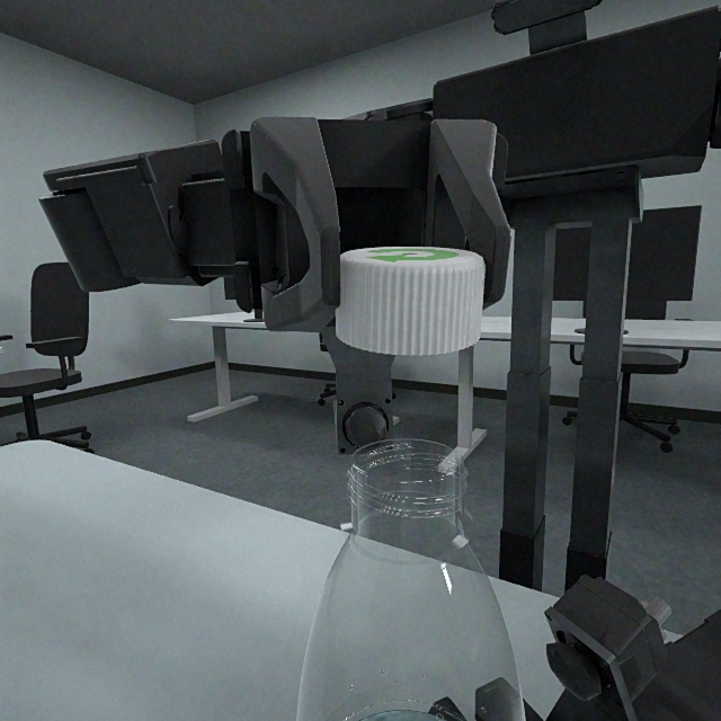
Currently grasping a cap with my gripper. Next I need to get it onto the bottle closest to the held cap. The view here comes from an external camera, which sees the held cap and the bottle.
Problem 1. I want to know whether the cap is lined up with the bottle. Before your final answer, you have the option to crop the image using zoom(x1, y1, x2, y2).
zoom(270, 190, 680, 600)
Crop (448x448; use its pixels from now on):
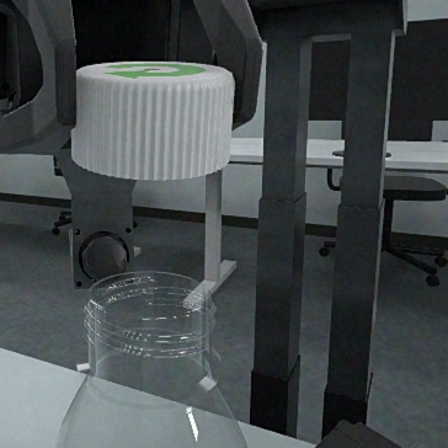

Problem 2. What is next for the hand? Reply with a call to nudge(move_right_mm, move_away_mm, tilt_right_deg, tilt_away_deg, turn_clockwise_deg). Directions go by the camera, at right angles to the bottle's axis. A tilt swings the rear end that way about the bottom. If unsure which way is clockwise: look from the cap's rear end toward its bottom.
nudge(-0.4, 2.6, -2, 10, 0)
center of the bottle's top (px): (148,291)
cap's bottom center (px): (149,154)
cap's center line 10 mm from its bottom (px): (150,105)
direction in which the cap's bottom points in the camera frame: [0.01, 0.94, 0.34]
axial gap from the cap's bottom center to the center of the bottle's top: 30.5 mm
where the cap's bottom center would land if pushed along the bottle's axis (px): (150,296)
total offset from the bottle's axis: 2.7 mm
